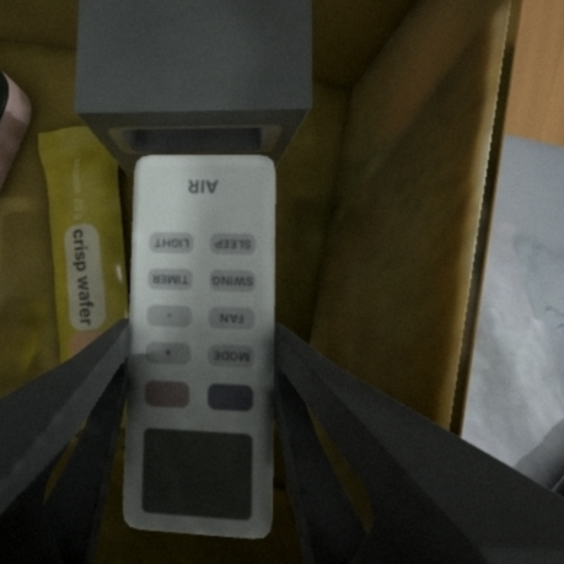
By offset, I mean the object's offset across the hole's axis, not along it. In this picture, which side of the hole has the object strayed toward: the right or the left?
It has strayed toward the right.
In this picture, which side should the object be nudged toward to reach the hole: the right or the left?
It should be nudged toward the left.
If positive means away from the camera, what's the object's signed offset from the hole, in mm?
-2.8 mm
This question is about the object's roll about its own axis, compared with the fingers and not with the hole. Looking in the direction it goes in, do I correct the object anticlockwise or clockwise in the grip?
clockwise
